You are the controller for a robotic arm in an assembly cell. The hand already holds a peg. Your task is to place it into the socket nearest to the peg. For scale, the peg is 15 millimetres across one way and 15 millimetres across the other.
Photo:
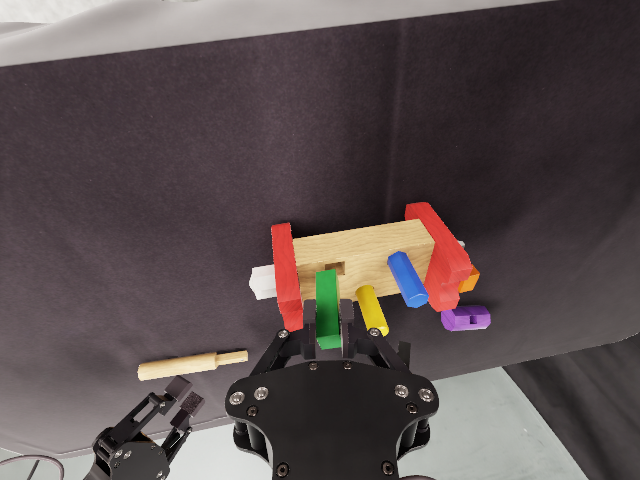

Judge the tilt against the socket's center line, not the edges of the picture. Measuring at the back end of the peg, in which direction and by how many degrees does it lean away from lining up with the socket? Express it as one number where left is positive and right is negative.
+9°
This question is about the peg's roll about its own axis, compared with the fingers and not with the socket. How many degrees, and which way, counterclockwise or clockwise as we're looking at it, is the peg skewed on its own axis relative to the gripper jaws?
13 degrees counterclockwise
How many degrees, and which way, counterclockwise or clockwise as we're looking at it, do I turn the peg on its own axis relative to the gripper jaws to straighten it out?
13 degrees clockwise
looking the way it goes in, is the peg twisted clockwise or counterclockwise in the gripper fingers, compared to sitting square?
counterclockwise
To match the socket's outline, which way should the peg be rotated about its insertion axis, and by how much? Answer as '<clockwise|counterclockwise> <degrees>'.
clockwise 10
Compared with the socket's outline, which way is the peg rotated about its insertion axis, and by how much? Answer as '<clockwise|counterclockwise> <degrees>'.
counterclockwise 10
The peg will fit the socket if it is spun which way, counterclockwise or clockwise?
clockwise
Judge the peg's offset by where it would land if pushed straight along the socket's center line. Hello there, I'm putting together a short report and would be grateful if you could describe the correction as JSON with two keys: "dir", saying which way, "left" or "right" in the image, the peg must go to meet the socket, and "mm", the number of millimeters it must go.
{"dir": "right", "mm": 7}
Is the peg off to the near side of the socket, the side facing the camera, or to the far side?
near
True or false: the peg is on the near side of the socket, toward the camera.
True
